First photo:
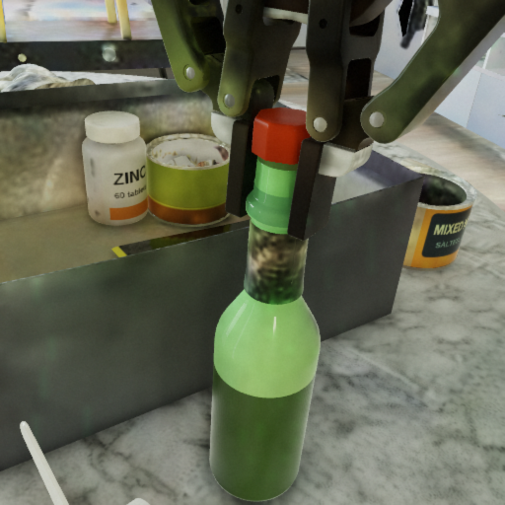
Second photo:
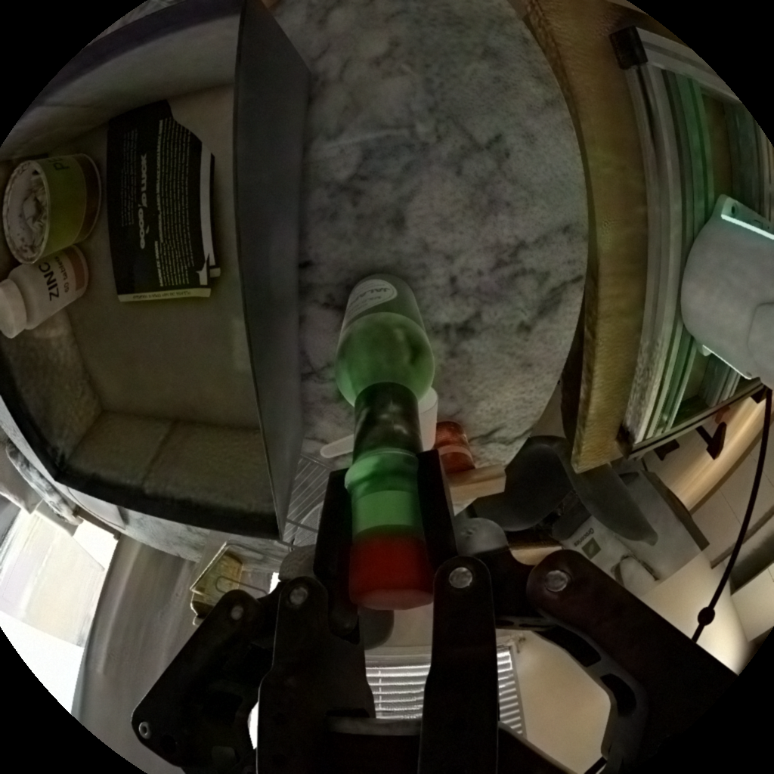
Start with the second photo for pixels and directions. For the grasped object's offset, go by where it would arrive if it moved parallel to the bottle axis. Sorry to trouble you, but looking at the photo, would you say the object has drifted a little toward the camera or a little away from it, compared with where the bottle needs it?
away
